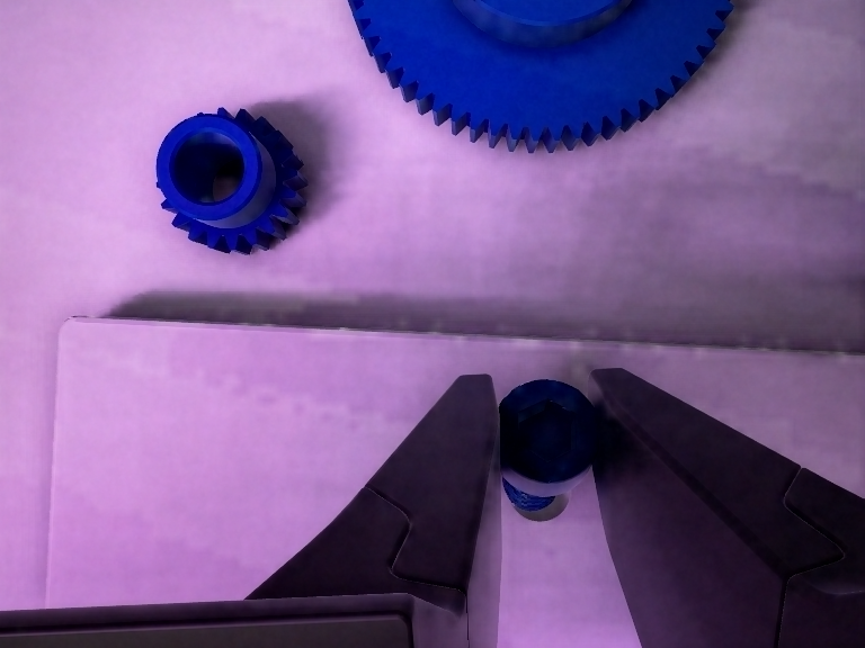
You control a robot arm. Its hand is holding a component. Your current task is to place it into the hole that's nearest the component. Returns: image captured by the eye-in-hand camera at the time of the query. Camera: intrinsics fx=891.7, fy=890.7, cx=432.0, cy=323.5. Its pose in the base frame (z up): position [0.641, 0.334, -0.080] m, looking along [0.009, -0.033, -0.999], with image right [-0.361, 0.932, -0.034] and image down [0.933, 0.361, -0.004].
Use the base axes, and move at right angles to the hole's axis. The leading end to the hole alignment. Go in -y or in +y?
+y
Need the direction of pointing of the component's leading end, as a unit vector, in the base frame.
[0.36, 0.15, -0.92]
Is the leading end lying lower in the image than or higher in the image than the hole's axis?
higher
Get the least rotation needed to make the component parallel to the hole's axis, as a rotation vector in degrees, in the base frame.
[-9, 21, 0]
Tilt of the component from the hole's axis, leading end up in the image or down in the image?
down
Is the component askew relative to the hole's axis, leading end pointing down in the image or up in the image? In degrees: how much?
down, 23°
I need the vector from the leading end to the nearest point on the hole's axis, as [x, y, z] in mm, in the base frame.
[1.1, 2.2, 0.0]
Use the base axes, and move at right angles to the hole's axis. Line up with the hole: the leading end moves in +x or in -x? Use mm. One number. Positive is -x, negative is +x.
-1.1
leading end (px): [530, 482]
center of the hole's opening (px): [539, 490]
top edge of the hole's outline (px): [539, 460]
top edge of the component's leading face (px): [529, 455]
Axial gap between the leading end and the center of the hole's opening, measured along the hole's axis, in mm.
Hard to tell from nearly end-on: about 0 to 6 mm. A look from the side would settle it.
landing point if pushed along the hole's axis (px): [528, 479]
